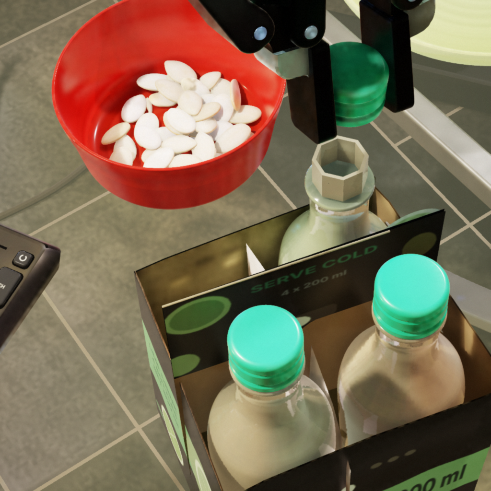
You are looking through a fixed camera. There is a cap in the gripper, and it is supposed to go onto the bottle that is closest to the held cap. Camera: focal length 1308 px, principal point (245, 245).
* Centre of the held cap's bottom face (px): (347, 99)
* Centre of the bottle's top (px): (340, 157)
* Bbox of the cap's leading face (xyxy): [310, 72, 384, 128]
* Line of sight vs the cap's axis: 43°
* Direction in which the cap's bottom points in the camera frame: [-0.03, 0.58, 0.81]
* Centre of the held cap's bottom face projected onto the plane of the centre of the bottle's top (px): (345, 155)

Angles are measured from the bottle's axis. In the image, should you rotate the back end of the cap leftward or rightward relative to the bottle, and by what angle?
Leftward, 4°

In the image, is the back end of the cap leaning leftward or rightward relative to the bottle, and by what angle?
Rightward, 4°

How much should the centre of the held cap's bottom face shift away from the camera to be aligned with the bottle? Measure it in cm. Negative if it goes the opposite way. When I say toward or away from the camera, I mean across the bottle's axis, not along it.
-0.09

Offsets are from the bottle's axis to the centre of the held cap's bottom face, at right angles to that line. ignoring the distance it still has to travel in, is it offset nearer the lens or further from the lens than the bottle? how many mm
further from the lens, 0.9 mm

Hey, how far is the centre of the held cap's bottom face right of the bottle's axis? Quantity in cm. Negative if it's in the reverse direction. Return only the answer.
0.20

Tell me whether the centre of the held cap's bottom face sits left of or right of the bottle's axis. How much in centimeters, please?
Right, 0.20 cm

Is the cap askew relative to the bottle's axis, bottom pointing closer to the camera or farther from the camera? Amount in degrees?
Closer, 2°
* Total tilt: 5°
